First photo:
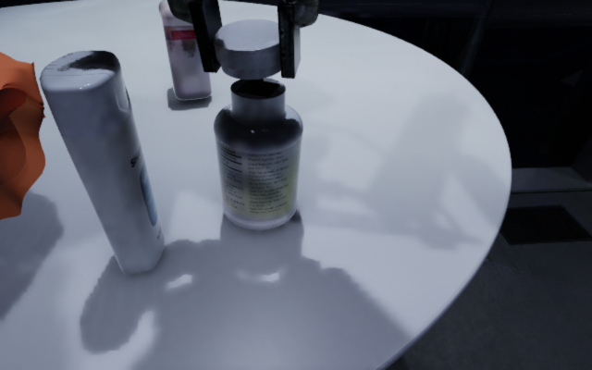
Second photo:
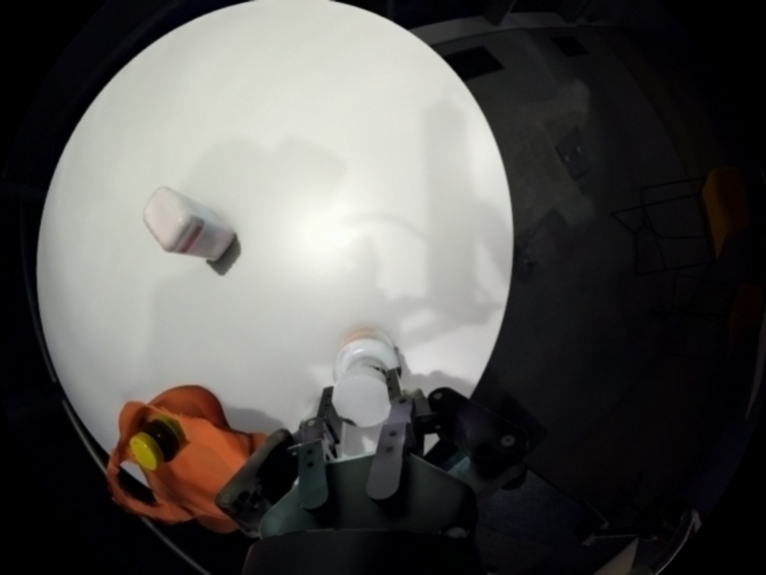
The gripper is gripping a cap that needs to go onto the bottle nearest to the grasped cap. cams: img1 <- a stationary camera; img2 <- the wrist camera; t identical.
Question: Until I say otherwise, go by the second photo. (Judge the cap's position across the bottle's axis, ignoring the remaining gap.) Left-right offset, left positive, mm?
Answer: 3.0 mm
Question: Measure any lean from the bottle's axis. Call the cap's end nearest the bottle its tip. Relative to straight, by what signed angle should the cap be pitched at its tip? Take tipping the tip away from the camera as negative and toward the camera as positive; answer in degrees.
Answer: -9°
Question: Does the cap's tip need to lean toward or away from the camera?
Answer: It needs to lean away from the camera.
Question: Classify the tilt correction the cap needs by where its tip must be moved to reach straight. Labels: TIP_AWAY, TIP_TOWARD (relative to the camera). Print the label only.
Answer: TIP_AWAY
